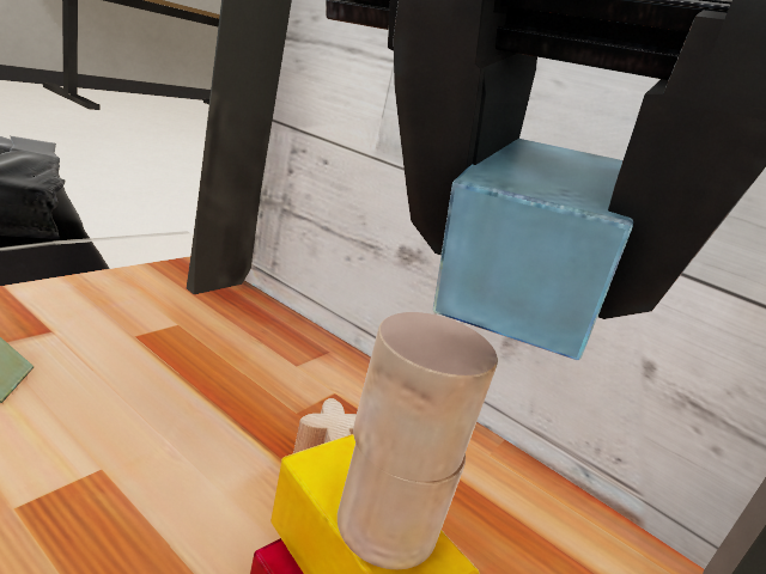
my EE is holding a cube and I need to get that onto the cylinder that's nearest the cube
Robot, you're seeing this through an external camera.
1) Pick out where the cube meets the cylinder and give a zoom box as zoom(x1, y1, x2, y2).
zoom(326, 50, 766, 490)
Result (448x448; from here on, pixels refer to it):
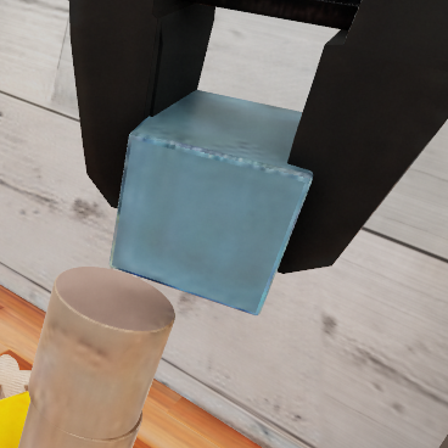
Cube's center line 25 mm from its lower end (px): (228, 140)
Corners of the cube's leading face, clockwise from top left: (155, 202), (280, 239), (258, 320), (107, 268)
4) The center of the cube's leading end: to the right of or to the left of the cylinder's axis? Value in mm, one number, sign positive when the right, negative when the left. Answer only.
14.2
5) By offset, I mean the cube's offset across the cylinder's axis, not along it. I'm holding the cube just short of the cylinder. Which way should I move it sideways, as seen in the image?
Left.
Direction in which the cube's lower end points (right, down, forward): [-0.07, 0.82, 0.56]
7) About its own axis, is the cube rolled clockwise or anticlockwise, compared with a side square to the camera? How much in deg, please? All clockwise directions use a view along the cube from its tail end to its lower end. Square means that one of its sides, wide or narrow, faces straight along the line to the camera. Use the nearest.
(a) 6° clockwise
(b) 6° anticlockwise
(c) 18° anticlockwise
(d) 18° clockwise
a
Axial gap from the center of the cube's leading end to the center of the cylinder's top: 18.0 mm
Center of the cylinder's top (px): (115, 295)
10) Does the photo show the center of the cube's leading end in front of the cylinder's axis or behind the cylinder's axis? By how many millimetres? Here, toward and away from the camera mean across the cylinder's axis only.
In front, 4.5 mm
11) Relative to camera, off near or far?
Near
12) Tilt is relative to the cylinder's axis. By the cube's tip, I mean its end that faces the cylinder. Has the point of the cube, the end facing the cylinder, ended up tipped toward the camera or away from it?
Away from it
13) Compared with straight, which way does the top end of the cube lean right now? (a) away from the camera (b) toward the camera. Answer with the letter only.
b
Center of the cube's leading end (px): (199, 252)
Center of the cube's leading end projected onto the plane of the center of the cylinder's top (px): (172, 325)
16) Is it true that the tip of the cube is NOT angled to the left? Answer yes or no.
yes
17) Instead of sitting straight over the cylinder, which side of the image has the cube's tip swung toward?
Right
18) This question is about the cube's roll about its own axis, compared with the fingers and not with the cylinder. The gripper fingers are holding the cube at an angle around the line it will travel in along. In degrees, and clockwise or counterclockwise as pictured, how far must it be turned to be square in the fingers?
8 degrees, clockwise
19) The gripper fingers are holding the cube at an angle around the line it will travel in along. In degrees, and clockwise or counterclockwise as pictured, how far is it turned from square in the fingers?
8 degrees, counterclockwise
